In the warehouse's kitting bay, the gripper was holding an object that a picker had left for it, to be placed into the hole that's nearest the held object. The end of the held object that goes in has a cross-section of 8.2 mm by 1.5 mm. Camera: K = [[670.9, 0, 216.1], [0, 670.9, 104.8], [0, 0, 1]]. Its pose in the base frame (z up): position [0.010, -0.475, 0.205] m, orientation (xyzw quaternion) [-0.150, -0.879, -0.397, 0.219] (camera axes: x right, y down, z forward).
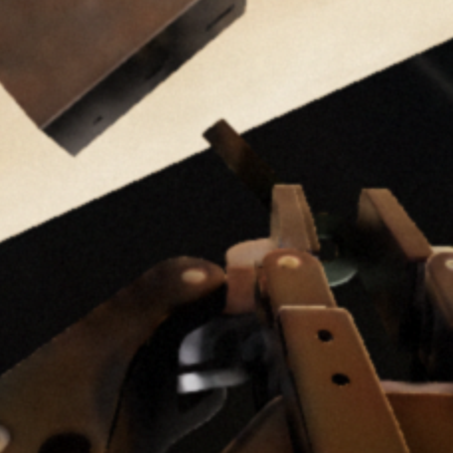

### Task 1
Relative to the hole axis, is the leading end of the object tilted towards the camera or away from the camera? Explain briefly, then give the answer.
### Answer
If it were straight, the object would be seen about 81° from end-on
It's seen about 77° from end-on
Its tail end leans 81 - 77 = 4° towards the camera, so its leading end points away from the camera
Answer: Away

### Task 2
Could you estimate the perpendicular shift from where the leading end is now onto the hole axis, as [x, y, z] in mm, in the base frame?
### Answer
[1.7, -5.7, 2.9]

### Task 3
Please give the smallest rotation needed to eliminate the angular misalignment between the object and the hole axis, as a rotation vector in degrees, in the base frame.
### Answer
[-4, -1, 0]

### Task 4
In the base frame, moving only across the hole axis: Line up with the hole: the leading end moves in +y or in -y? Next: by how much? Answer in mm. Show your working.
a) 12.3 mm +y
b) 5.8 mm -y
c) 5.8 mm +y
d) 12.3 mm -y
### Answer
Move right ≈ 0.2 mm, along [-0.94, -0.35, -0.07]
Move away from the camera ≈ -6.7 mm, along [-0.28, 0.85, -0.44]
y: 0.2 × -0.35 + -6.7 × 0.85 = -5.8 mm
Answer: b

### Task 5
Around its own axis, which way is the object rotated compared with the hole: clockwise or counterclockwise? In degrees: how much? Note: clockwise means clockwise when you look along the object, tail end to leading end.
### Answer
Hard to tell from this view: somewhere between 10° clockwise and 22° counterclockwise. A closer look or another angle would help.

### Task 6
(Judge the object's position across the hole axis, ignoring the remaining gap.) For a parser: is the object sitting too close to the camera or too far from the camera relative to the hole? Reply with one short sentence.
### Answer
It is too far from the camera.

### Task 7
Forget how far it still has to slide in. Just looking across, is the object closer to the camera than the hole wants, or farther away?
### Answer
farther away
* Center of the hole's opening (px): [160, 68]
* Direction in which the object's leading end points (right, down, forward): [-0.66, -0.71, 0.24]
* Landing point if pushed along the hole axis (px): [163, 73]
